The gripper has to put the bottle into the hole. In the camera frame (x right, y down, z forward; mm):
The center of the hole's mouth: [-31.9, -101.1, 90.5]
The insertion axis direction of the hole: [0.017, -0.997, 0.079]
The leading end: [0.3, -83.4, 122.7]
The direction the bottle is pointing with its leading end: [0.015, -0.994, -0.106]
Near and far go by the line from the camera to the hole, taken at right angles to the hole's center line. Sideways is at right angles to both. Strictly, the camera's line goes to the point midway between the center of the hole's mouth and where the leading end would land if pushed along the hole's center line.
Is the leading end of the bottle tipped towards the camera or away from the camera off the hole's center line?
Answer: towards
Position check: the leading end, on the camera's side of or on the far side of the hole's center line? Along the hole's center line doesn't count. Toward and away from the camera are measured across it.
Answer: far side
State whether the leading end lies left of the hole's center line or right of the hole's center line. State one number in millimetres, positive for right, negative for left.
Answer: +37.8
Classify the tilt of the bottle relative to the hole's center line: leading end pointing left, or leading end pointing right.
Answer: left
